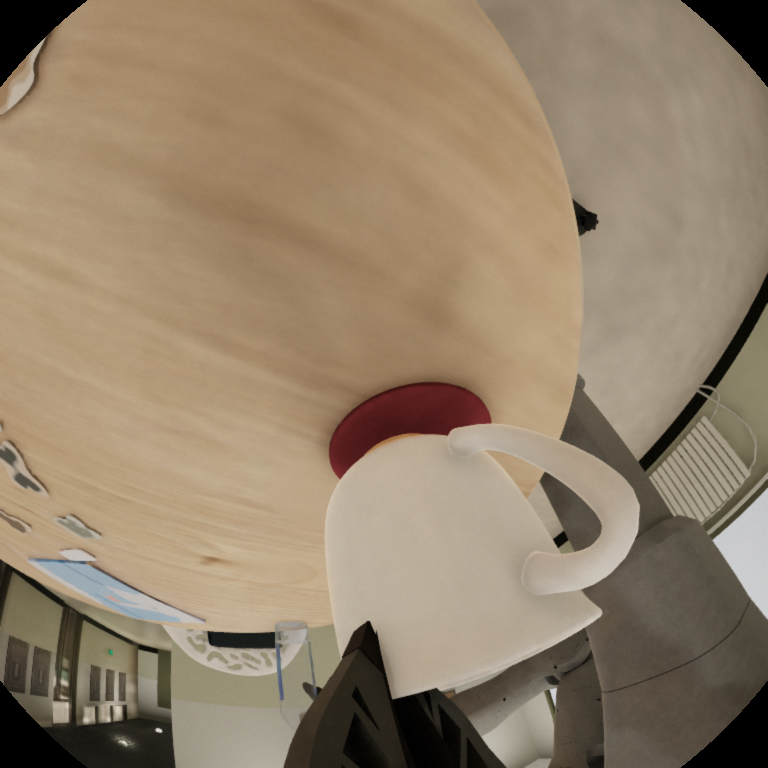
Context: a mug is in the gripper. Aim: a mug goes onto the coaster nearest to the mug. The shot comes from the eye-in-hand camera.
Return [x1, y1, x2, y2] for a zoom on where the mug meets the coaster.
[220, 298, 690, 768]
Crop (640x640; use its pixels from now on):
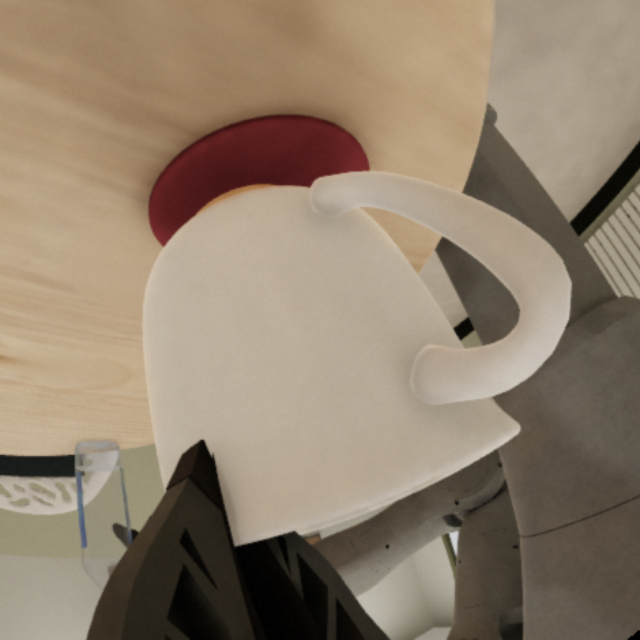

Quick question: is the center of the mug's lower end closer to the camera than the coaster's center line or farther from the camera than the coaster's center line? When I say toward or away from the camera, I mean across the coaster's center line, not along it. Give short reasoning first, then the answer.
Leading end at (247, 230), coaster at (264, 208)
Gap along the axis ≈ 17.0 mm
Pushed straight on, it lands at (238, 196)
Its miss has a component of 18.2 px closer to the camera
Scale that way ≈ 1.54 px/mm
Offset = 18.2 / 1.54 = 11.8 mm
So: closer

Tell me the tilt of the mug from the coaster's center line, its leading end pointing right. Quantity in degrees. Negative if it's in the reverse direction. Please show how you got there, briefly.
Leading end at (247, 230)
50 mm back along its center line: (290, 348)
If it were straight, that would be at (280, 355)
The difference has a component of 11.6 px right
At about 3.3 px/mm, that's 11.6 / 3.3 = 3.5 mm
Its rear end leans asin(3.5 / 50) = 4° that way, so its leading end points left
So: -4

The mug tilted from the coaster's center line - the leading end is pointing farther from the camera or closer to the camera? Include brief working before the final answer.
If it were straight, the mug would be seen about 55° from end-on
It's seen about 51° from end-on
Its rear end leans 55 - 51 = 4° closer to the camera, so its leading end points farther from the camera
So: farther
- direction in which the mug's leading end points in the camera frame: [-0.22, -0.55, 0.81]
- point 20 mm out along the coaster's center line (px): (276, 247)
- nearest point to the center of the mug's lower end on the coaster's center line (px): (274, 241)
